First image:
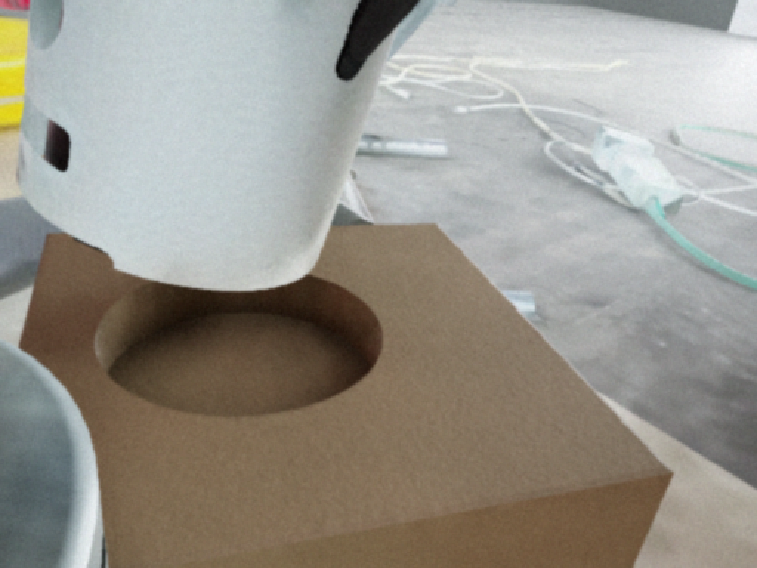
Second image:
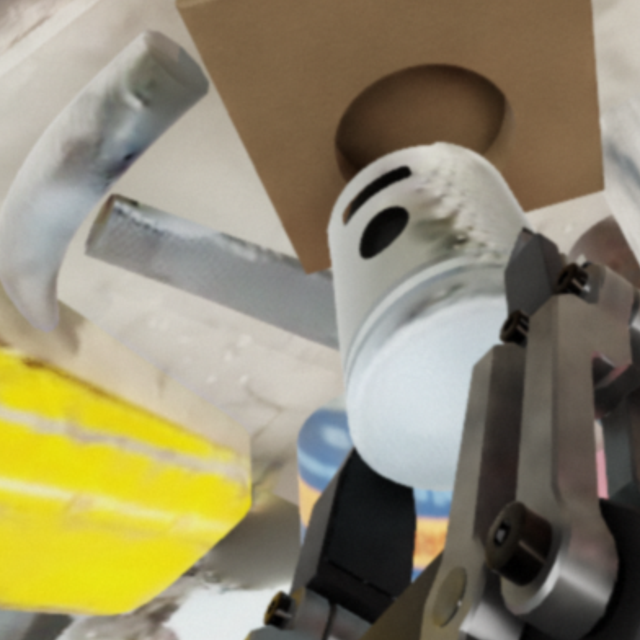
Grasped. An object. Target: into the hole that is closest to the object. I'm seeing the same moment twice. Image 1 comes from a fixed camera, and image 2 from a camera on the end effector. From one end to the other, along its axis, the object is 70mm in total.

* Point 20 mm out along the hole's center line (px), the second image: (440, 186)
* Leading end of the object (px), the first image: (181, 217)
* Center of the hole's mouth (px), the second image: (427, 143)
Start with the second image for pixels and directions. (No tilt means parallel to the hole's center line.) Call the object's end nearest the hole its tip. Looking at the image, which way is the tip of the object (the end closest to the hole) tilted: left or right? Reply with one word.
left
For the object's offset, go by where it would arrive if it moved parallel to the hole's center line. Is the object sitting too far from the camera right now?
Yes
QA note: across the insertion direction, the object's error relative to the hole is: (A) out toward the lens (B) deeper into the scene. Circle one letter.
B
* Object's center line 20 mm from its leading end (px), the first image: (200, 120)
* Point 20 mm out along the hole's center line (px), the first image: (247, 241)
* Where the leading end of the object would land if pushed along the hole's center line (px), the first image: (184, 312)
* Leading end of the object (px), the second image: (423, 226)
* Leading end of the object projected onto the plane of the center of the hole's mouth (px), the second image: (411, 177)
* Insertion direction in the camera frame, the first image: [-0.11, 0.88, 0.47]
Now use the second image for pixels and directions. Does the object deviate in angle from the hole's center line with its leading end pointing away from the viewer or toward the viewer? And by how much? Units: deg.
11 degrees away
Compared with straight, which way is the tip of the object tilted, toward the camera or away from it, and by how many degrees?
Away from the camera, 11°
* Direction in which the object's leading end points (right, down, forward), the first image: [-0.31, 0.84, 0.44]
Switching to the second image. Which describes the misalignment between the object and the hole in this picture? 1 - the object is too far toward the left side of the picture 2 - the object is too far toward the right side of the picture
1
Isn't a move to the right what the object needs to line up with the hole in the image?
Yes
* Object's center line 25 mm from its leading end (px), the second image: (440, 278)
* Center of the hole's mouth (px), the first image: (245, 328)
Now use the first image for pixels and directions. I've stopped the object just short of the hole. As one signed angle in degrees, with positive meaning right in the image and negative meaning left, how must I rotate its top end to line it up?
-11°
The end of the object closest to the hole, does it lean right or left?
It leans left.
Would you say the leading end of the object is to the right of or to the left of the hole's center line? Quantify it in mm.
12.6 mm left
